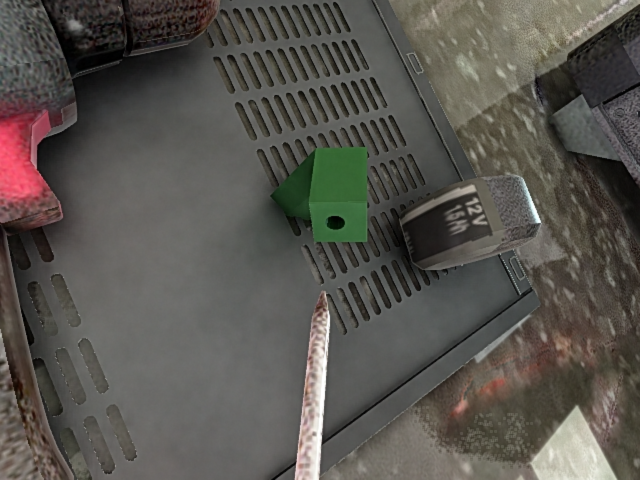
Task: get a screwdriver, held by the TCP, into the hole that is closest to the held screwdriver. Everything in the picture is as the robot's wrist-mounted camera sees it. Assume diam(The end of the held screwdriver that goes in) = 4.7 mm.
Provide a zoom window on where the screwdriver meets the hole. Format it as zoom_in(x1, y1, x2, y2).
zoom_in(240, 170, 460, 390)
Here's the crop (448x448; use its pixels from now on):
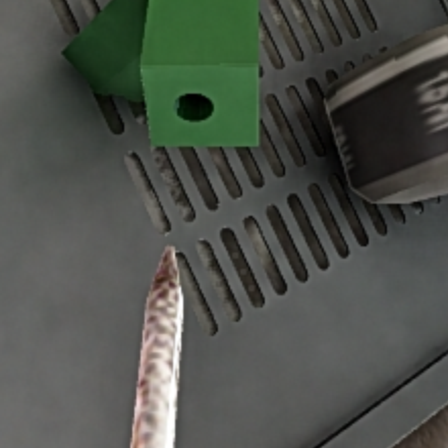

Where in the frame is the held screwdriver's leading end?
(169, 248)

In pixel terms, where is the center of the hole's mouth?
(193, 107)

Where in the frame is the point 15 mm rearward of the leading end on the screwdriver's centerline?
(161, 338)

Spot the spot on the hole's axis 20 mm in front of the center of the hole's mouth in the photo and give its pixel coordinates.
(186, 208)

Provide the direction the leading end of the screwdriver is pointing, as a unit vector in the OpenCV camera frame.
[0.08, -0.67, 0.74]

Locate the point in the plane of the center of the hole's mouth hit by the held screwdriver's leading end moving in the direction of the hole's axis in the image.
(181, 108)

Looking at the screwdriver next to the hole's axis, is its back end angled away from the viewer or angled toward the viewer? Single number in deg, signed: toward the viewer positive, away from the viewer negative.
7

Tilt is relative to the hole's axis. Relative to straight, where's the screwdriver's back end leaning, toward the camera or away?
It's leaning toward the camera.

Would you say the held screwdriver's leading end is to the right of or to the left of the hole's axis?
left
